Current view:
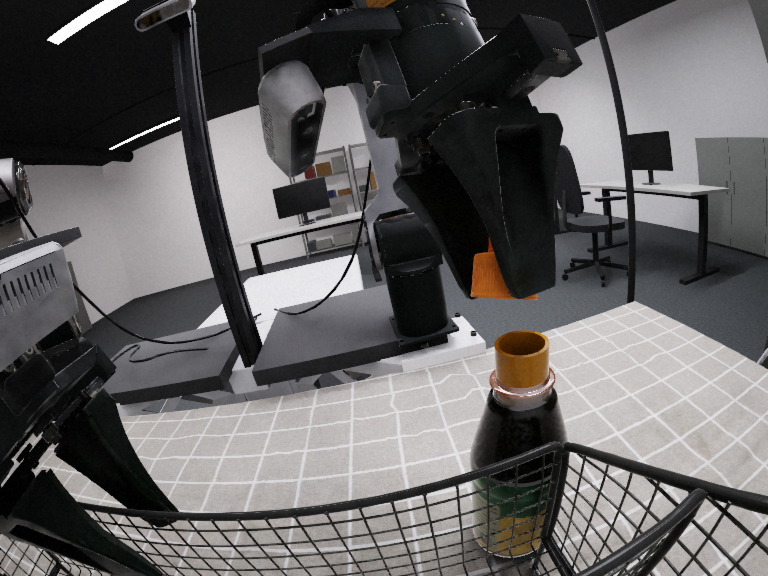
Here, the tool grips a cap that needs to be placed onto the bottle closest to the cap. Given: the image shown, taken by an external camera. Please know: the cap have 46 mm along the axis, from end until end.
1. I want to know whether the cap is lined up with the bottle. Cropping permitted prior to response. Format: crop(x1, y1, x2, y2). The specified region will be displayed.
crop(420, 240, 570, 390)
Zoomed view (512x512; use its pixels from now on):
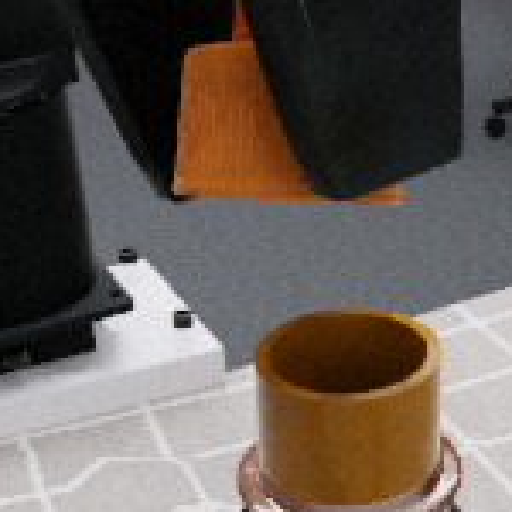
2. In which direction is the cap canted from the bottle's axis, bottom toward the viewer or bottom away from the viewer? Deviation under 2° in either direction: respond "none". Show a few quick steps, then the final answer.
If it were straight, the cap would be seen about 69° from end-on
It's seen about 89° from end-on
Its top leans 89 - 69 = 20° away from the viewer, so its bottom points toward the viewer
Answer: toward
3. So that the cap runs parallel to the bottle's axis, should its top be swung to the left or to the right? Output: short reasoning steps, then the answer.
Bottom at [287, 198]
10 mm back along its center line: [290, 124]
If it were straight, that would be at [281, 128]
The difference has a component of 8.1 px to the right
At about 7.32 px/mm, that's 8.1 / 7.32 = 1.1 mm
Its top leans asin(1.1 / 10) = 6° that way, so its bottom points to the left
Answer: left
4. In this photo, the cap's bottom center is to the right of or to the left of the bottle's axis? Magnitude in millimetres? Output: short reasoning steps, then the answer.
Bottom at [287, 198], bottle at [347, 351]
Gap along the axis ≈ 16.7 mm
Pushed straight on, it lands at [294, 309]
Its miss has a component of 51.8 px to the left
Scale that way ≈ 7.25 px/mm
Offset = 51.8 / 7.25 = 7.1 mm
Answer: left, 7.1 mm
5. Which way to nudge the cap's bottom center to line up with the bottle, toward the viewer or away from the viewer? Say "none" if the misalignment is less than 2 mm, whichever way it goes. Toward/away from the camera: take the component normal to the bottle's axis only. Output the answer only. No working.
toward
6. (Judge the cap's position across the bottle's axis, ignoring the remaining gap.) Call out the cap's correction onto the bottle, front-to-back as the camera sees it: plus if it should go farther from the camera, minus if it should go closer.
-13.4 mm
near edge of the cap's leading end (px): [289, 201]
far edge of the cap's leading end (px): [285, 196]
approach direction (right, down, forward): [0.19, 0.94, 0.29]
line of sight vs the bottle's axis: 61°
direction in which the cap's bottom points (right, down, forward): [-0.04, 1.00, 0.00]
